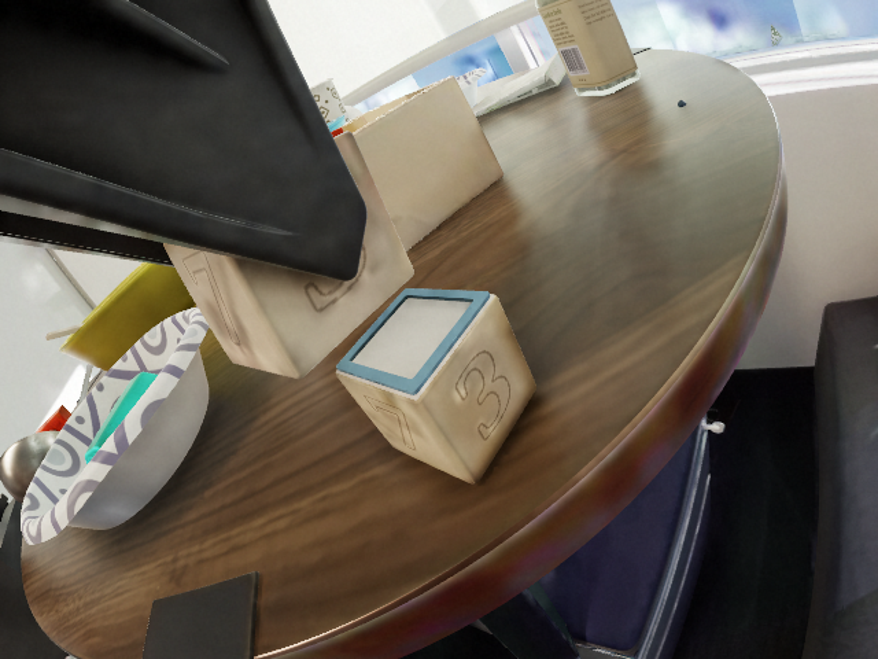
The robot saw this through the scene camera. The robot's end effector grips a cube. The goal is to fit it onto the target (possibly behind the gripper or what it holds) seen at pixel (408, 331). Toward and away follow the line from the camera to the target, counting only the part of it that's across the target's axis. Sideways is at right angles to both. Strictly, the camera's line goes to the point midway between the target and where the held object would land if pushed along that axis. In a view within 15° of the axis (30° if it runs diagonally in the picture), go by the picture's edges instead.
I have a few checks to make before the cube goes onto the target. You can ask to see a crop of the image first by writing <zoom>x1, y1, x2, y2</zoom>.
<zoom>180, 180, 530, 530</zoom>
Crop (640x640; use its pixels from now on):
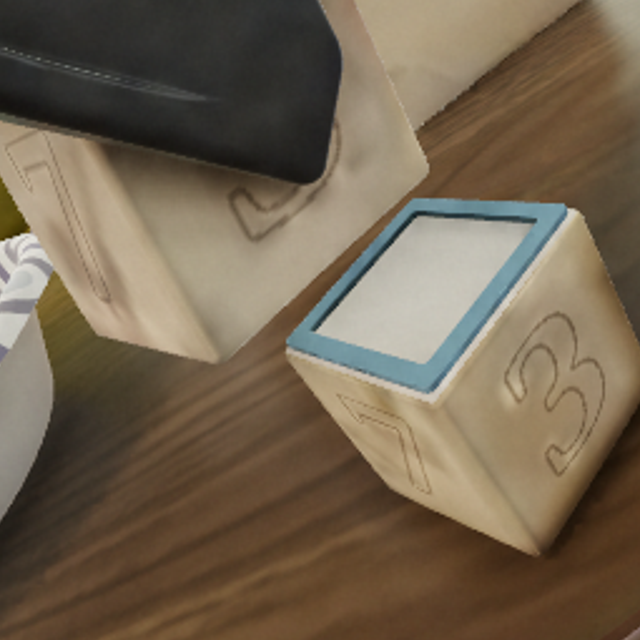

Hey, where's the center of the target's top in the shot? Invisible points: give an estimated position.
(417, 276)

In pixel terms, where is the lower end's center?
(254, 259)

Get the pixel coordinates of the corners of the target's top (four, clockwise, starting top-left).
(412, 197), (575, 200), (426, 390), (277, 344)

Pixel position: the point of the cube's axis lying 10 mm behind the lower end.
(205, 178)

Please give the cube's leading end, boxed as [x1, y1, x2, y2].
[96, 170, 438, 370]

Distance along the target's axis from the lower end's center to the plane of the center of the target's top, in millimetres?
14.7 mm

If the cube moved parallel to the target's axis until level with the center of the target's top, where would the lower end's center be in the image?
(331, 355)

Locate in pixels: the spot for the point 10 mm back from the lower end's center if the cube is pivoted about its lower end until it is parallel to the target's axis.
(196, 185)

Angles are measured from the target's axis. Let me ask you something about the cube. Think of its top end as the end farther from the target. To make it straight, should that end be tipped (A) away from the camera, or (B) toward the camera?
B

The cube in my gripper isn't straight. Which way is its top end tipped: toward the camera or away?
Away from the camera.

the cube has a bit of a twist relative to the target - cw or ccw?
ccw

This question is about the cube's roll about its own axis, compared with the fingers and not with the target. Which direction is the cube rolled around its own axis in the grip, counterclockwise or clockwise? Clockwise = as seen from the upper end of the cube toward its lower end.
Counterclockwise

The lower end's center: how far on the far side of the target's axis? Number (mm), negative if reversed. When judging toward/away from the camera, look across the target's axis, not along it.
-2.5

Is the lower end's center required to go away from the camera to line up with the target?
Yes

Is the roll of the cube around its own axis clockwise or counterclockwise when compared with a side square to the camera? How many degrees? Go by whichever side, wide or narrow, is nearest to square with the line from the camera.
Counterclockwise, 26 degrees

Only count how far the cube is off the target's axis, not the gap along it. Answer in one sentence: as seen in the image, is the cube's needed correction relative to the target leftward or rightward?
Its needed correction is rightward.

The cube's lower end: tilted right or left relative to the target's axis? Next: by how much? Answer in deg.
Left, 6 degrees

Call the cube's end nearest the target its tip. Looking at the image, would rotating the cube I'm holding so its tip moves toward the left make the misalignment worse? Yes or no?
Yes
